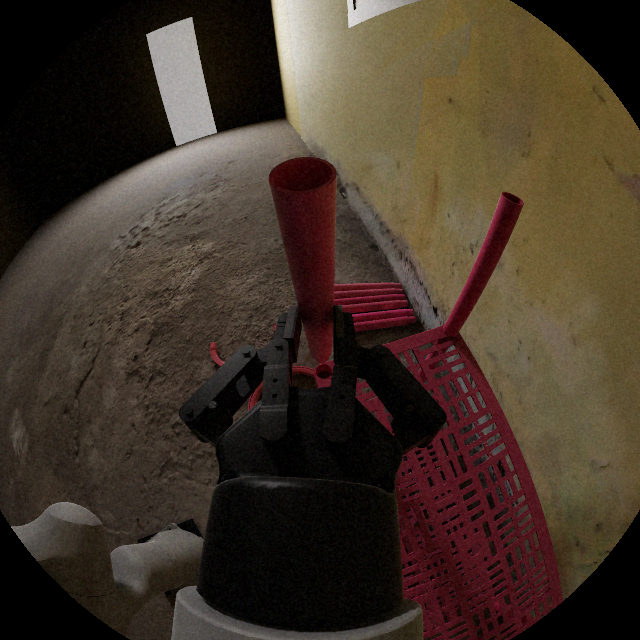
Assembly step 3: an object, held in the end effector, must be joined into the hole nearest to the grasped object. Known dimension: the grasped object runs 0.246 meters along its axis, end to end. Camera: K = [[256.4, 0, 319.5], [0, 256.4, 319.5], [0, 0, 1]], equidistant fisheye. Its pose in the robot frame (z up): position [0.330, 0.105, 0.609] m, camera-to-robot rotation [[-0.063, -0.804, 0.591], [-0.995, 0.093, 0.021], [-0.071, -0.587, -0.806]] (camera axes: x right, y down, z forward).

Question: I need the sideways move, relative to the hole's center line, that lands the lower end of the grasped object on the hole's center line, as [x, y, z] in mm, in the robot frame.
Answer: [-5.1, -0.3, 0.0]
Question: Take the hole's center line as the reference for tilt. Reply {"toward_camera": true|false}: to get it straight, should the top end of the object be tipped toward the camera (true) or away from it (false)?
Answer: {"toward_camera": false}
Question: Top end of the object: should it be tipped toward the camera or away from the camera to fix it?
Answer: away
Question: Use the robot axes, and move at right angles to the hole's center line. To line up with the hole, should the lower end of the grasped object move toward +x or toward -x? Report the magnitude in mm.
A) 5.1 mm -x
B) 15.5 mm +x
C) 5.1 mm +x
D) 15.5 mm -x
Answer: A
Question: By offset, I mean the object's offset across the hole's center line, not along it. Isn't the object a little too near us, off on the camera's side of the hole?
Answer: No
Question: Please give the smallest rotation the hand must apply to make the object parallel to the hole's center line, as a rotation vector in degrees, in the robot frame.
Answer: [-1, 13, 0]
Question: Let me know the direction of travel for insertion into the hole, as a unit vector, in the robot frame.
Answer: [0.00, 0.00, -1.00]
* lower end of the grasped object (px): (321, 355)
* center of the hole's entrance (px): (323, 371)
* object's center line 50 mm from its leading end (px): (320, 343)
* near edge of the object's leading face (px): (322, 363)
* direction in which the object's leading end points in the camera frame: [0.03, 0.39, 0.92]
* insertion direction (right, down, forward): [0.07, 0.59, 0.81]
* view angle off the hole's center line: 25 deg
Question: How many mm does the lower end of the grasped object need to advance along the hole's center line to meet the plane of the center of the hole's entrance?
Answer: Hard to tell at this size: about 16 to 51 mm. A closer look would help.
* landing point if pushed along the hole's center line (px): (323, 367)
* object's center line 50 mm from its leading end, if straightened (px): (318, 333)
